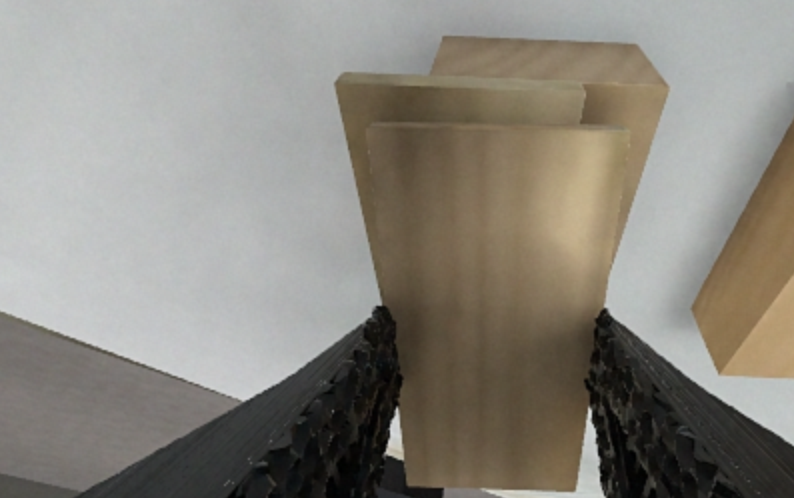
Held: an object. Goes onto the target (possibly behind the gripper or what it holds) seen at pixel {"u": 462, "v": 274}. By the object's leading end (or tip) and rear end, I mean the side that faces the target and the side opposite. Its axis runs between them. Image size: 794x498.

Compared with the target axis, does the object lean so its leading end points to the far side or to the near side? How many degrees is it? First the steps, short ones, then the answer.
Leading end at x=494, y=333
10 mm back along its center line: x=493, y=362
If it were straight, that would be at x=493, y=370
The difference has a component of 7.0 px to the near side
At about 2.49 px/mm, that's 7.0 / 2.49 = 2.8 mm
Its rear end leans asin(2.8 / 10) = 16° that way, so its leading end points to the far side
Final answer: Far side, 16°
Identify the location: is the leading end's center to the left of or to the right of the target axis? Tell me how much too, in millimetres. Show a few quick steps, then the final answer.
Leading end at x=494, y=333, target at x=462, y=274
Gap along the axis ≈ 15.9 mm
Pushed straight on, it lands at x=495, y=284
Its miss has a component of 33.1 px right
Scale that way ≈ 3.76 px/mm
Offset = 33.1 / 3.76 = 8.8 mm
Final answer: Right, 8.8 mm
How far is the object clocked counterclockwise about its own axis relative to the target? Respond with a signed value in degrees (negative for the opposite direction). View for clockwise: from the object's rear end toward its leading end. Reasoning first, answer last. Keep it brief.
Across its leading end, its midline runs from x=395, y=331 to x=593, y=336
Matched to the target, that would run from x=395, y=328 to x=592, y=338
So it's rolled about 2° counterclockwise
Final answer: +2
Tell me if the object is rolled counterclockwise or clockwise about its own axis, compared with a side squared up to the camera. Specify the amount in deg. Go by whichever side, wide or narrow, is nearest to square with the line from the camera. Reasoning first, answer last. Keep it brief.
Across its leading end, its midline runs from x=395, y=331 to x=593, y=336
Square to the camera, that would run from x=395, y=330 to x=593, y=337
So it's rolled about 1° counterclockwise
Final answer: Counterclockwise, 1°
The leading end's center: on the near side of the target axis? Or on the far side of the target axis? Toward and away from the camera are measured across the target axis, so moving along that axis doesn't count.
Far side
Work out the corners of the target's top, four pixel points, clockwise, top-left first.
x=330, y=81, x=588, y=92, x=533, y=377, x=395, y=372
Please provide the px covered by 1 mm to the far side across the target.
2.6
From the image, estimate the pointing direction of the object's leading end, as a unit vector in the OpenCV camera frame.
[0.03, -0.43, 0.90]
